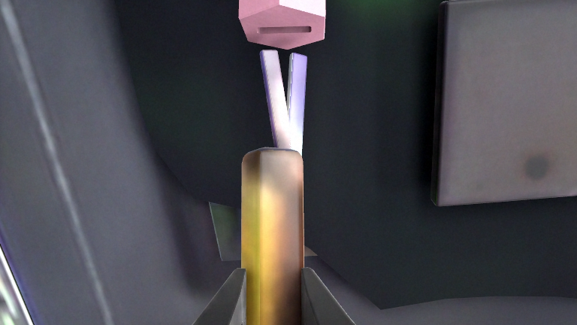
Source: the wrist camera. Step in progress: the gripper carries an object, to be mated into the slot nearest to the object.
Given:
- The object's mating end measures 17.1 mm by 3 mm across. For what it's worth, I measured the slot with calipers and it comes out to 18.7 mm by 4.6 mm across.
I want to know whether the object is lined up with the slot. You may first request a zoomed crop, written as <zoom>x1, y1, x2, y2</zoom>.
<zoom>160, 0, 390, 230</zoom>
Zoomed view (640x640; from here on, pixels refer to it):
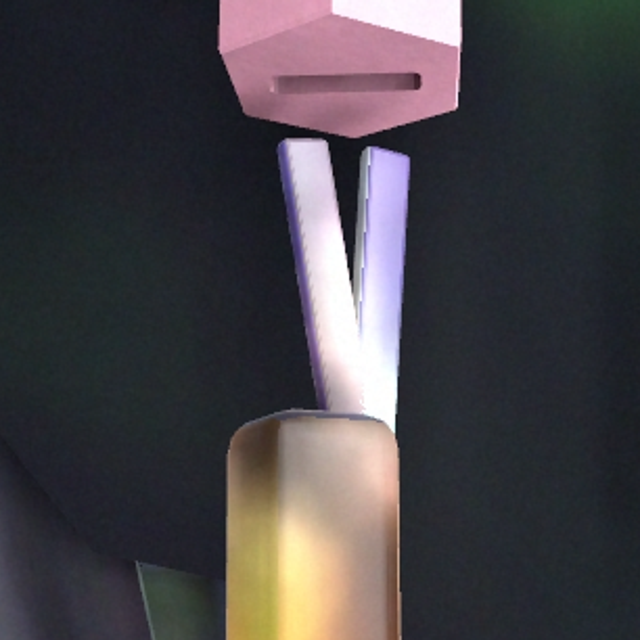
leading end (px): [345, 143]
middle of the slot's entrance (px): [344, 83]
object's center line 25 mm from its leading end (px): [345, 345]
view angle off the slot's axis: 63°
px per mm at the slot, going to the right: 8.2
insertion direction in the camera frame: [0.01, -0.99, 0.12]
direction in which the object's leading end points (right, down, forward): [0.00, -0.99, 0.11]
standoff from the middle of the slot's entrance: 7.5 mm
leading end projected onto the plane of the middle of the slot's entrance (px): [345, 85]
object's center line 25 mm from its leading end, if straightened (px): [343, 344]

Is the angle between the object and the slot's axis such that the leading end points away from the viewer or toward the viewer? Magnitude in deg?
1° toward

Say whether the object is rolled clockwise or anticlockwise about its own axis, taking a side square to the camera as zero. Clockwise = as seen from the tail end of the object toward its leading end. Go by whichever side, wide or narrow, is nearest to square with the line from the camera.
clockwise

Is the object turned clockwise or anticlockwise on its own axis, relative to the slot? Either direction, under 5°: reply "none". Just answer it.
clockwise

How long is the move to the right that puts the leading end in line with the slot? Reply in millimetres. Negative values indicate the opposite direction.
-0.1

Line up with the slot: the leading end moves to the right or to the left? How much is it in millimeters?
0.1 mm left
